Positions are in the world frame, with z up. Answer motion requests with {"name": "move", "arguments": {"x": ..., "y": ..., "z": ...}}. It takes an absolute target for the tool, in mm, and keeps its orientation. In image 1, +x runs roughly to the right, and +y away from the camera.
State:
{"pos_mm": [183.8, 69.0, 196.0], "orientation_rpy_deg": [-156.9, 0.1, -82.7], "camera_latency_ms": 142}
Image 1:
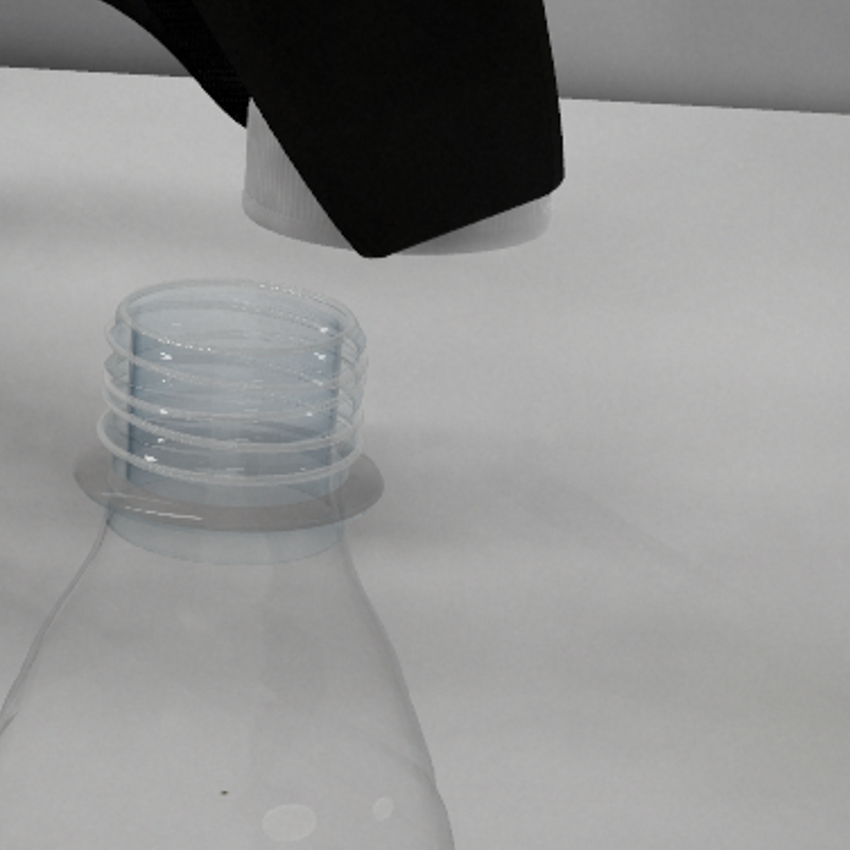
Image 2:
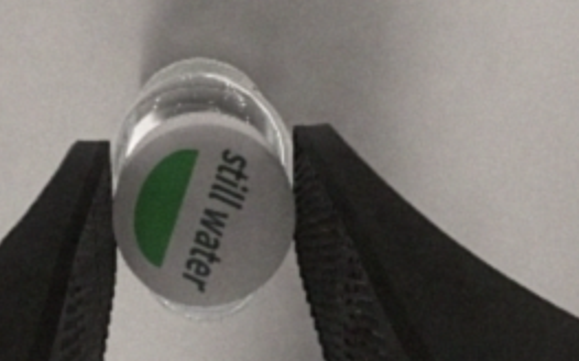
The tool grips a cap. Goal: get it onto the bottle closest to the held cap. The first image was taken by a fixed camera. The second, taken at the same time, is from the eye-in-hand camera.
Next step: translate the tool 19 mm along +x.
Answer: {"name": "move", "arguments": {"x": 202.8, "y": 69.0, "z": 196.0}}
